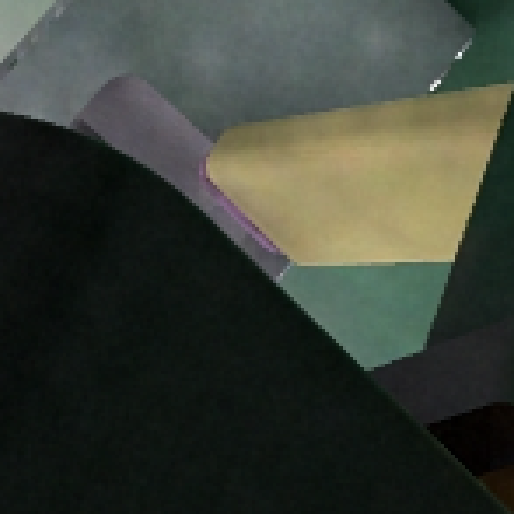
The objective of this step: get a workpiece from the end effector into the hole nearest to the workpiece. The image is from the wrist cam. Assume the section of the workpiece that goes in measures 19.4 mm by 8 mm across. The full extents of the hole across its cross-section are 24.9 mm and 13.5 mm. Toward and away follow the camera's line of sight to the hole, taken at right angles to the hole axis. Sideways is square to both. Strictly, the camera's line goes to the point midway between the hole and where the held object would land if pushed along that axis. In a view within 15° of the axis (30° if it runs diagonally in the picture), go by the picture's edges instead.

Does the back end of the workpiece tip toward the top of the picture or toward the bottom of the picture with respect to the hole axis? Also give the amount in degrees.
9 degrees down
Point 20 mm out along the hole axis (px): (215, 148)
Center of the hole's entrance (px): (165, 172)
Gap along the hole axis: 3.0 mm
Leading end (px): (242, 199)
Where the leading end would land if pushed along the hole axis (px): (234, 202)

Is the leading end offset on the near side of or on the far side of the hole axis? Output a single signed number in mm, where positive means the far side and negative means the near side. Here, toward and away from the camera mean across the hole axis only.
6.7

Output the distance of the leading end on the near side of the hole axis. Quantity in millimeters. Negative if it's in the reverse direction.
-6.7

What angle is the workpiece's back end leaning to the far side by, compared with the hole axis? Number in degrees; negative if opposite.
13

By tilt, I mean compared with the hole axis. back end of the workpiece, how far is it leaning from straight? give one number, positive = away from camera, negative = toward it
+13°
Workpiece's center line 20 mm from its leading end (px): (341, 189)

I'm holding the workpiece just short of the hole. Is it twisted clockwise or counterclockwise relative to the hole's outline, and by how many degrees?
Counterclockwise, 3 degrees.

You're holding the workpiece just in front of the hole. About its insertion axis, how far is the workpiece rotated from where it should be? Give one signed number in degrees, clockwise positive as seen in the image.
-3°
